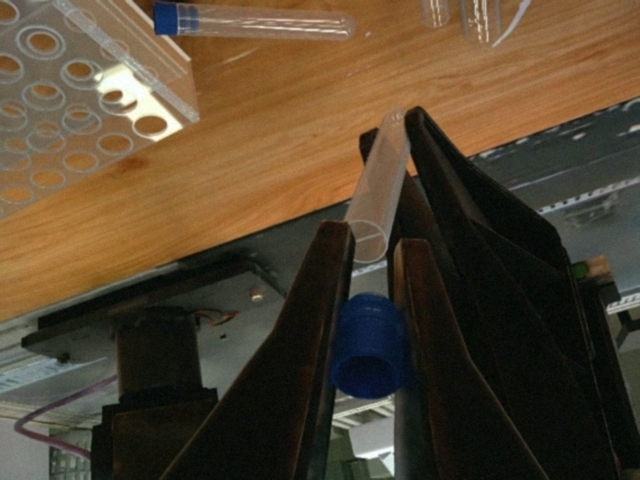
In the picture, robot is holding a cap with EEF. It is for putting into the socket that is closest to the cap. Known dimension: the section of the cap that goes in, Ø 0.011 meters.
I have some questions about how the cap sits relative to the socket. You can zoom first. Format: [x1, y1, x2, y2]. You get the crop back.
[290, 120, 530, 360]
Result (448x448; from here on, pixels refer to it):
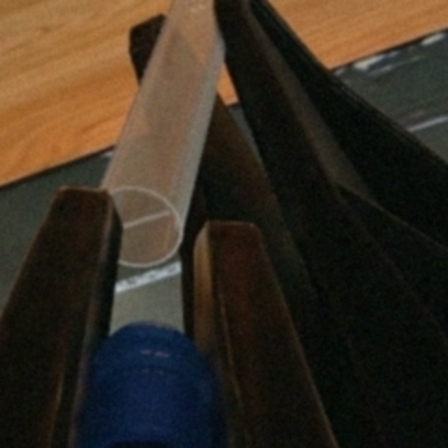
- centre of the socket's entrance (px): [134, 227]
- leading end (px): [149, 352]
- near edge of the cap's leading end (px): [161, 315]
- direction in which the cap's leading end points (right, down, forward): [0.10, -0.62, 0.78]
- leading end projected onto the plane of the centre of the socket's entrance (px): [182, 220]
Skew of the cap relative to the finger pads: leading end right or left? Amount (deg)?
0 deg
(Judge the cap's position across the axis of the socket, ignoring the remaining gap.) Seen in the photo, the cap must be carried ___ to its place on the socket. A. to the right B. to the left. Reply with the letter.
B
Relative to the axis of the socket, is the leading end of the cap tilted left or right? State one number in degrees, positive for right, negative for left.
-8
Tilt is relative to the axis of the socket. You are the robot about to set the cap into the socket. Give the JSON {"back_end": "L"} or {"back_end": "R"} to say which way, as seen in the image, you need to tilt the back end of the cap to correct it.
{"back_end": "L"}
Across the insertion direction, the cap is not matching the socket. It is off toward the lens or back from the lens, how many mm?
Toward the lens, 3 mm.
